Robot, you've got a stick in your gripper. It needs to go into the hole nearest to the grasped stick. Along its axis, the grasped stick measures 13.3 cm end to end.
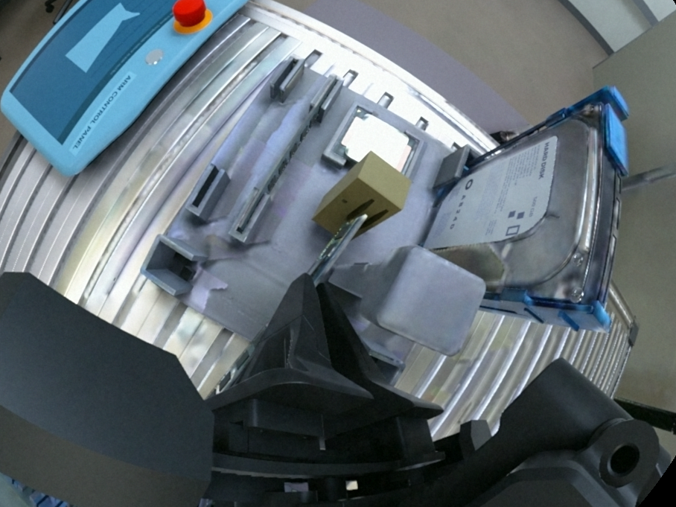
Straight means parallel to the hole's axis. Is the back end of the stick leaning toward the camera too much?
No
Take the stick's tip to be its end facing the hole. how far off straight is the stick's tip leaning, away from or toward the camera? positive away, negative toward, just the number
-9°
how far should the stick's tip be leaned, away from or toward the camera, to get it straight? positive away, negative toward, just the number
+9°
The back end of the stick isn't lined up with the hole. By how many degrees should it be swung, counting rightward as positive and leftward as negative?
+12°
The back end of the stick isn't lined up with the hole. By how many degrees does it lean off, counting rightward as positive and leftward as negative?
-12°
